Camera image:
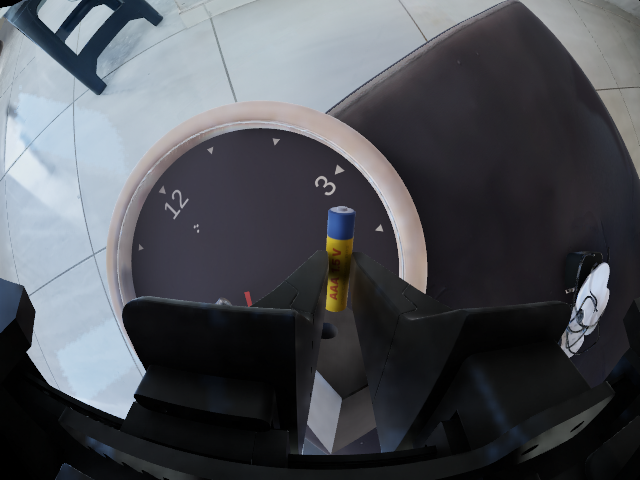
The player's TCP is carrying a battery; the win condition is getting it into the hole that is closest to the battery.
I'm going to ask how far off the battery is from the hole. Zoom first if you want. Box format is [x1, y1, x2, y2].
[250, 230, 400, 380]
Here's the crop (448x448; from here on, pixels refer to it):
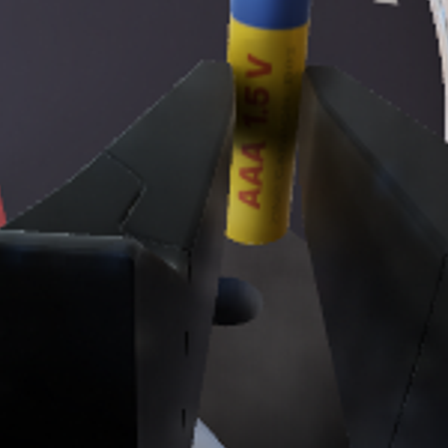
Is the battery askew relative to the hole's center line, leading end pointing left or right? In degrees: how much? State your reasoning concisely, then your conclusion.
Leading end at [253, 227]
30 mm back along its center line: [268, 38]
If it were straight, that would be at [270, 37]
The difference has a component of 1.8 px left
At about 7.65 px/mm, that's 1.8 / 7.65 = 0.2 mm
Its tail end leans asin(0.2 / 30) = 0° that way
=> 0°
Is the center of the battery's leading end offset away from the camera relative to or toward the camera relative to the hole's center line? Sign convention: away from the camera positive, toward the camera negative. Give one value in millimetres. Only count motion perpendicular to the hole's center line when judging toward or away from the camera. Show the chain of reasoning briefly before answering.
Leading end at [253, 227], hole at [224, 300]
Gap along the axis ≈ 6.7 mm
Pushed straight in, it lands at [249, 263]
Its miss has a component of 39.2 px away from the camera
Scale that way ≈ 4.2 px/mm
Offset = 39.2 / 4.2 = 9.3 mm
=> 9.3
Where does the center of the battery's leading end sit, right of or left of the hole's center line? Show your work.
Leading end at [253, 227], hole at [224, 300]
Gap along the axis ≈ 6.7 mm
Pushed straight in, it lands at [249, 263]
Its miss has a component of 21.7 px right
Scale that way ≈ 6.84 px/mm
Offset = 21.7 / 6.84 = 3.2 mm
=> Right
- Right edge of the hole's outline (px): [263, 303]
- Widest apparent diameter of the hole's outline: 78 px
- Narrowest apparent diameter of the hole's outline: 49 px
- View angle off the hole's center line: 50°
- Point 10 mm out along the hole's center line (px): [228, 244]
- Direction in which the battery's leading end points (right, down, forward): [-0.04, 0.93, 0.37]
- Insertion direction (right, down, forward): [-0.05, 0.93, 0.36]
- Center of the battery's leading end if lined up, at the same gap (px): [227, 263]
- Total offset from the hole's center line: 9.9 mm
